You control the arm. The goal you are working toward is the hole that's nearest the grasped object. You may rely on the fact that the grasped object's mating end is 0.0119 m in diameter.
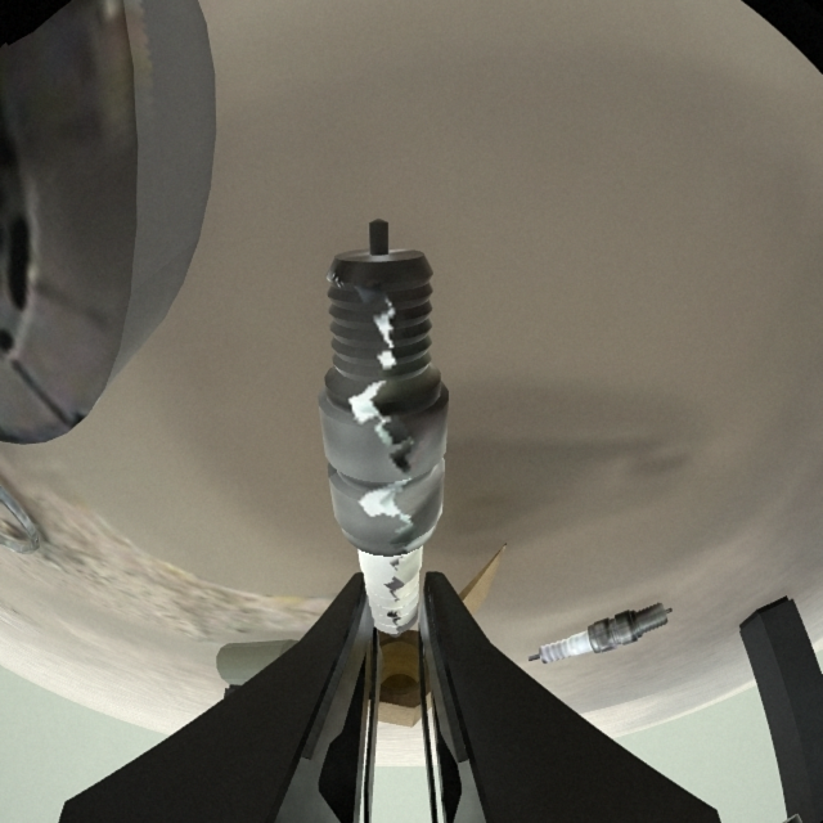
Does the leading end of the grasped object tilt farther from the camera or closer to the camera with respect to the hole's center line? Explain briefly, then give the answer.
If it were straight, the grasped object would be seen about 20° from end-on
It's seen about 29° from end-on
Its rear end leans 29 - 20 = 9° farther from the camera, so its leading end points closer to the camera
Answer: closer

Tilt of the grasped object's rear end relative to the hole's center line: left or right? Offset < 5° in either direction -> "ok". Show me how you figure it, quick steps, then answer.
Leading end at (395,631)
50 mm back along its center line: (386,474)
If it were straight, that would be at (389,513)
The difference has a component of 1.4 px left
At about 6.65 px/mm, that's 1.4 / 6.65 = 0.2 mm
Its rear end leans asin(0.2 / 50) = 0° that way
Answer: ok

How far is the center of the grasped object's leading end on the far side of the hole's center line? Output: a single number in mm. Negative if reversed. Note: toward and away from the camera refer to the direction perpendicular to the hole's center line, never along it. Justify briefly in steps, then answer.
Leading end at (395,631), hole at (398,665)
Gap along the axis ≈ 14.9 mm
Pushed straight in, it lands at (396,649)
Its miss has a component of 15.9 px farther from the camera
Scale that way ≈ 3.38 px/mm
Offset = 15.9 / 3.38 = 4.7 mm
Answer: 4.7
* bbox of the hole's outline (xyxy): [372, 641, 424, 689]
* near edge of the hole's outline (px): (399,689)
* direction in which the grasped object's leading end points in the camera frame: [0.00, 0.86, 0.51]
